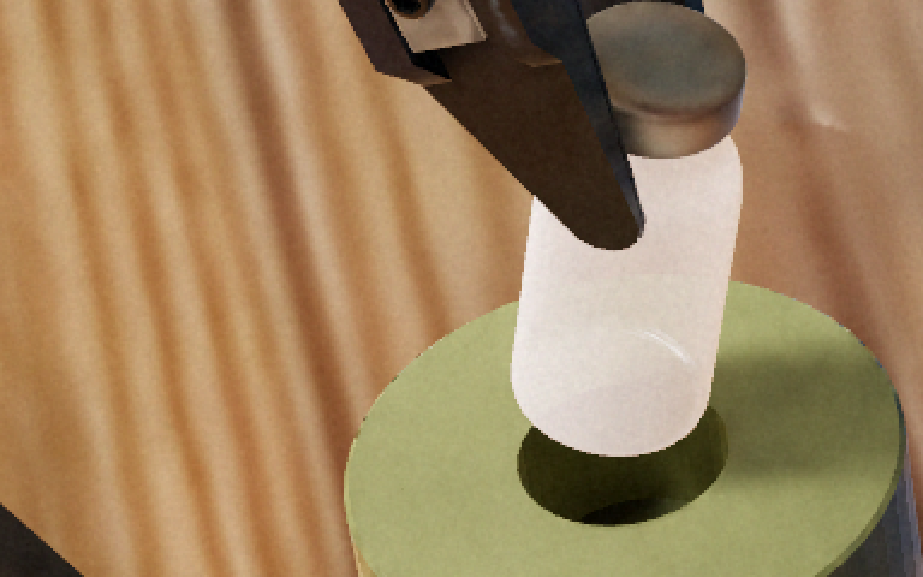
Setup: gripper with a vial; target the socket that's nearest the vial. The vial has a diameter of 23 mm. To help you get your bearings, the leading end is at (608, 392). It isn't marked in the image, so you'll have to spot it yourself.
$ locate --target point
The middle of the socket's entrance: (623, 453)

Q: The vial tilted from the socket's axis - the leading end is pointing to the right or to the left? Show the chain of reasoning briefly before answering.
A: Leading end at (608, 392)
50 mm back along its center line: (656, 68)
If it were straight, that would be at (551, 51)
The difference has a component of 100.6 px to the right
At about 9.1 px/mm, that's 100.6 / 9.1 = 11.1 mm
Its tail end leans asin(11.1 / 50) = 13° that way, so its leading end points to the left
=> Left
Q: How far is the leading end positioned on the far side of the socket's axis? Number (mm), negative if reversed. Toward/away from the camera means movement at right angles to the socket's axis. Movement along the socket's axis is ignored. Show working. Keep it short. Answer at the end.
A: Leading end at (608, 392), socket at (623, 453)
Gap along the axis ≈ 5.6 mm
Pushed straight in, it lands at (614, 429)
Its miss has a component of 25.2 px further from the camera
Scale that way ≈ 5.65 px/mm
Offset = 25.2 / 5.65 = 4.5 mm
=> 4.5
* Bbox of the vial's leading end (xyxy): [510, 324, 706, 463]
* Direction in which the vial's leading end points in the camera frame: [-0.10, 0.73, 0.68]
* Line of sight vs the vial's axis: 46°
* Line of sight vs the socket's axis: 49°
